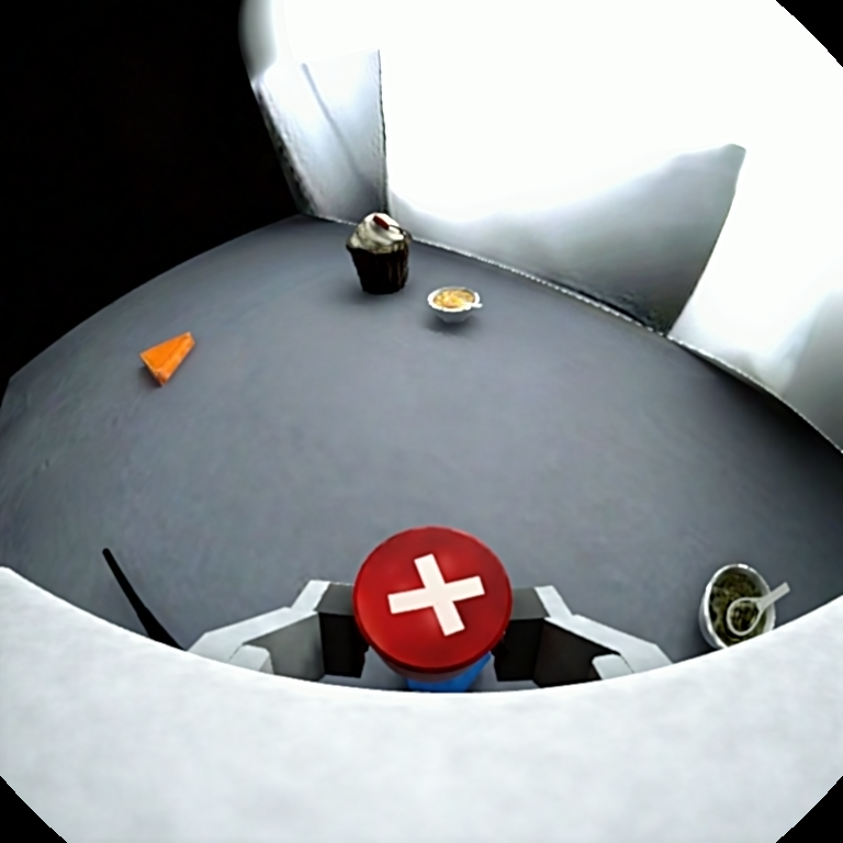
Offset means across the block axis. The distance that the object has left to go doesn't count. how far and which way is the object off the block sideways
2 mm left
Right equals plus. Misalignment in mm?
-2 mm
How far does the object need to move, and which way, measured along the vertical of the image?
3 mm toward the bottom
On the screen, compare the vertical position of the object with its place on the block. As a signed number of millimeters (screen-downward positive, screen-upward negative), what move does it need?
+3 mm
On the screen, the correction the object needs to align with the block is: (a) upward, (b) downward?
(b) downward
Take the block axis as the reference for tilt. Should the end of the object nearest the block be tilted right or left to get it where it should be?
right
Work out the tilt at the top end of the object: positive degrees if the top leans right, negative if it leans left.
+4°
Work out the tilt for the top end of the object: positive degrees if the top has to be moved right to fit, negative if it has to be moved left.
-4°
